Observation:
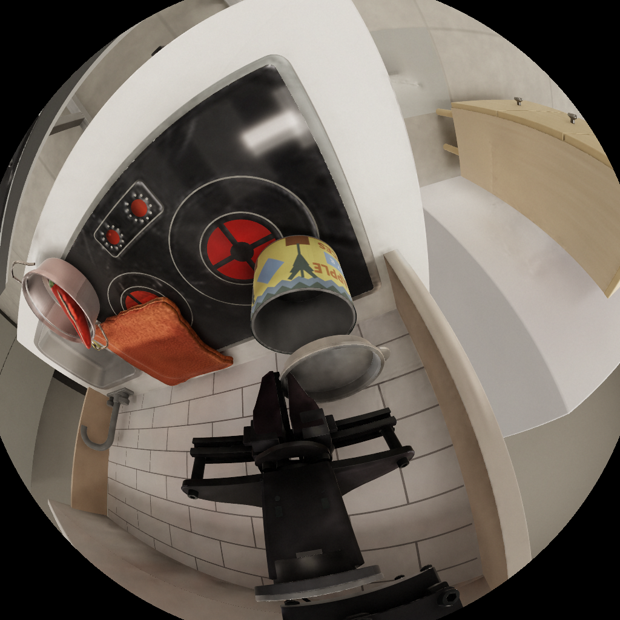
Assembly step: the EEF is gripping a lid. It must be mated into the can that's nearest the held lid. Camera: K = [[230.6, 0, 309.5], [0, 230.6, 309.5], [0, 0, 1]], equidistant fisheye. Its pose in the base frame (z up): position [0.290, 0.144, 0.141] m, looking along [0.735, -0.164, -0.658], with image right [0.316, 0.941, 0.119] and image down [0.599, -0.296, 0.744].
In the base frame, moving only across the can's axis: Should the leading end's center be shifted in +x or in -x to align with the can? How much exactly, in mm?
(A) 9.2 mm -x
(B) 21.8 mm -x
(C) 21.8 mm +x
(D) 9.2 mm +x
B
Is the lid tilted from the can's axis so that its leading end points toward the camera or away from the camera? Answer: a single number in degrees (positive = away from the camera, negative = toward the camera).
5.7
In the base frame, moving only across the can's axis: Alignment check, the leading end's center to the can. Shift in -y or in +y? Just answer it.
-y
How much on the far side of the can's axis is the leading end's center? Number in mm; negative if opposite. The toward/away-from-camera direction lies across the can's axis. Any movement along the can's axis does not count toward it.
19.9
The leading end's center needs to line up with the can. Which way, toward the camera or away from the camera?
toward
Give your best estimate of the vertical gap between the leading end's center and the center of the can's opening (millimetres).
18.1 mm
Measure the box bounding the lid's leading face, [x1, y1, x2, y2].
[282, 334, 373, 389]
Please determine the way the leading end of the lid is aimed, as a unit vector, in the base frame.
[0.08, -0.10, -0.99]
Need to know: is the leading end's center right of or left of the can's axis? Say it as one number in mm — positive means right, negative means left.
11.0
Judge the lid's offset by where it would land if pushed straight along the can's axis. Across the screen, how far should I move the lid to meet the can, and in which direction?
11.0 mm to the left
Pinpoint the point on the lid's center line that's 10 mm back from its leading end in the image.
(333, 380)
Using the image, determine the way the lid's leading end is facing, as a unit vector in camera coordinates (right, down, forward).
[-0.19, -0.66, 0.73]
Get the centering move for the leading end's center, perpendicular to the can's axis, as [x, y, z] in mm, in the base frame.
[-21.8, -6.6, 0.0]
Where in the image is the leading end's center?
(329, 366)
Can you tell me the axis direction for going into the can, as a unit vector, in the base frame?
[0.00, 0.00, -1.00]
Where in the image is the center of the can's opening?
(304, 327)
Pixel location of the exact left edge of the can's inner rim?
(255, 334)
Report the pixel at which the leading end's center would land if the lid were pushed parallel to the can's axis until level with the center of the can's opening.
(324, 342)
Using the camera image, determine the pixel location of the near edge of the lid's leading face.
(325, 336)
